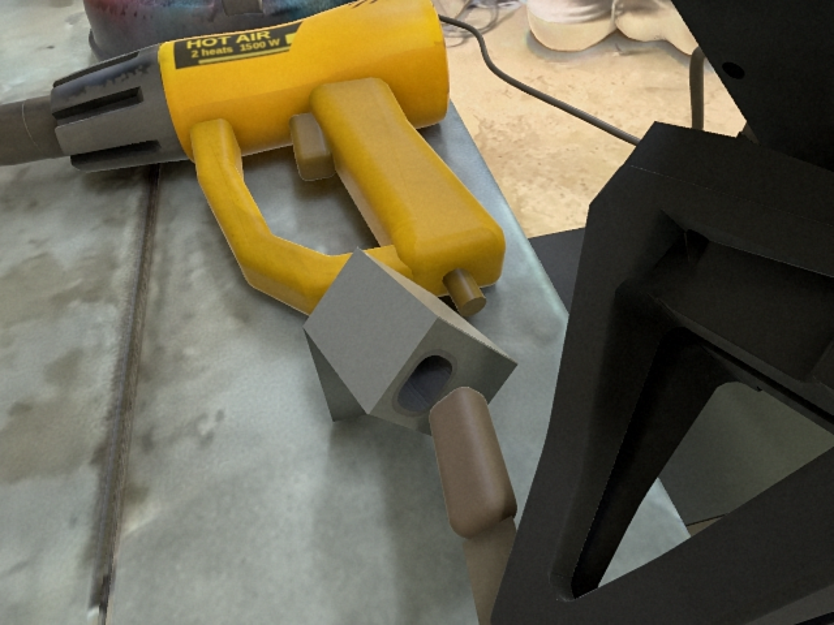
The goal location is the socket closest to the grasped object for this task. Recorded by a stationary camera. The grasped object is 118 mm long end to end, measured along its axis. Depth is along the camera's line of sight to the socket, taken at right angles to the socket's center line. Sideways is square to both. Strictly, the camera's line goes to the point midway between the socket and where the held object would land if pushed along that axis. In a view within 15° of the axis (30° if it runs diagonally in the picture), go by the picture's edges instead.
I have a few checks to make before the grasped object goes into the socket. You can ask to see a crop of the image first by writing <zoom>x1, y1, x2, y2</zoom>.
<zoom>310, 280, 640, 610</zoom>
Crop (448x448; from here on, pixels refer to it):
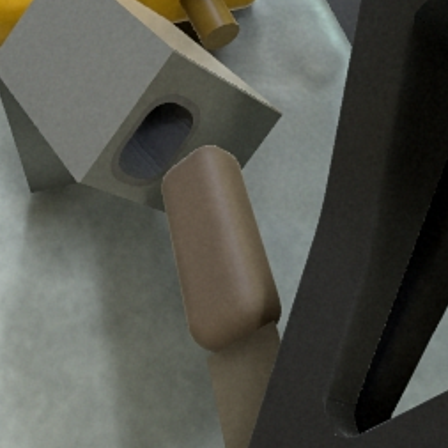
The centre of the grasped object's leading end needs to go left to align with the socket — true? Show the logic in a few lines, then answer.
Leading end at [196, 162], socket at [156, 141]
Gap along the axis ≈ 8.4 mm
Pushed straight in, it lands at [171, 136]
Its miss has a component of 14.1 px right
Scale that way ≈ 5.48 px/mm
Offset = 14.1 / 5.48 = 2.6 mm
Answer: yes
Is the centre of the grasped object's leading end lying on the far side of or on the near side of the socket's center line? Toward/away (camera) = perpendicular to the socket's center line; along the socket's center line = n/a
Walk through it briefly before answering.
Leading end at [196, 162], socket at [156, 141]
Gap along the axis ≈ 8.4 mm
Pushed straight in, it lands at [171, 136]
Its miss has a component of 6.9 px to the far side
Scale that way ≈ 3.65 px/mm
Offset = 6.9 / 3.65 = 1.9 mm
Answer: far side
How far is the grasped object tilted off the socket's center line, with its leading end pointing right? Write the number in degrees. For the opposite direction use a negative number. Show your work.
Leading end at [196, 162]
30 mm back along its center line: [235, 321]
If it were straight, that would be at [310, 279]
The difference has a component of 83.9 px left
At about 6.92 px/mm, that's 83.9 / 6.92 = 12.1 mm
Its rear end leans asin(12.1 / 30) = 24° that way, so its leading end points right
Answer: 24
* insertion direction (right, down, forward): [-0.50, -0.45, 0.74]
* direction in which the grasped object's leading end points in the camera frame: [-0.14, -0.65, 0.75]
